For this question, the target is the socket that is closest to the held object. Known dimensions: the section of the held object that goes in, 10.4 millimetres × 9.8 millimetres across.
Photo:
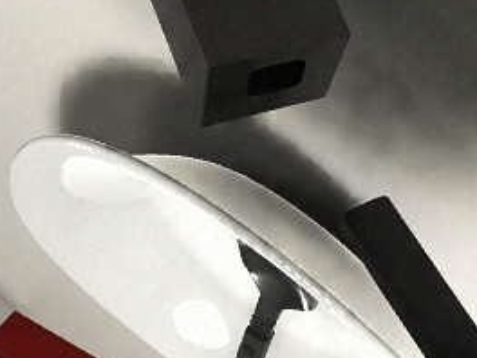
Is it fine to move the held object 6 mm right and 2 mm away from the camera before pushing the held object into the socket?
Not yet. That move goes the wrong way. Swing the held object's back end 10.4° left, pivoting on its leading end. Twist it 4.1° clockwise, as seen from its back end. Shift the held object 6 mm left and 2 mm away from the camera. Then push it straight in.
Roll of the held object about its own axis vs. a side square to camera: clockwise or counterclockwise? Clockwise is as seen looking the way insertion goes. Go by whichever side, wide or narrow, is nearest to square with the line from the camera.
clockwise
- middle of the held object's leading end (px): x=361, y=208
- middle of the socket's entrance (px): x=276, y=78
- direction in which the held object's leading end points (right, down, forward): [-0.55, -0.82, 0.17]
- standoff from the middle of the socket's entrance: 31 mm
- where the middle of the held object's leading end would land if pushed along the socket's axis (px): x=300, y=63
